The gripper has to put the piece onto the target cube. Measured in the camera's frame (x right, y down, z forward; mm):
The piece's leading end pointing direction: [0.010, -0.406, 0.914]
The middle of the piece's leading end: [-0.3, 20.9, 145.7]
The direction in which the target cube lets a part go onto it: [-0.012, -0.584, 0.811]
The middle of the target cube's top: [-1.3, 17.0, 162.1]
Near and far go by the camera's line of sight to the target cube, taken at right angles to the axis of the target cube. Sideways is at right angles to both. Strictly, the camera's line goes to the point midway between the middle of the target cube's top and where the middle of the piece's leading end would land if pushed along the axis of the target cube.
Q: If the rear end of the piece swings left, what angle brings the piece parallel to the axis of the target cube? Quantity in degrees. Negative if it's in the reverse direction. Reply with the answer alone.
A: -1
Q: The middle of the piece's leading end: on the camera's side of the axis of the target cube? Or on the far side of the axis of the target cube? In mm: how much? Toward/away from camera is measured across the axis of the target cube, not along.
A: Camera's side, 6 mm
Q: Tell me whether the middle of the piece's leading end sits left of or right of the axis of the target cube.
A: Right
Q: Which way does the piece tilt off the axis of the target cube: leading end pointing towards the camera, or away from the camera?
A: Away
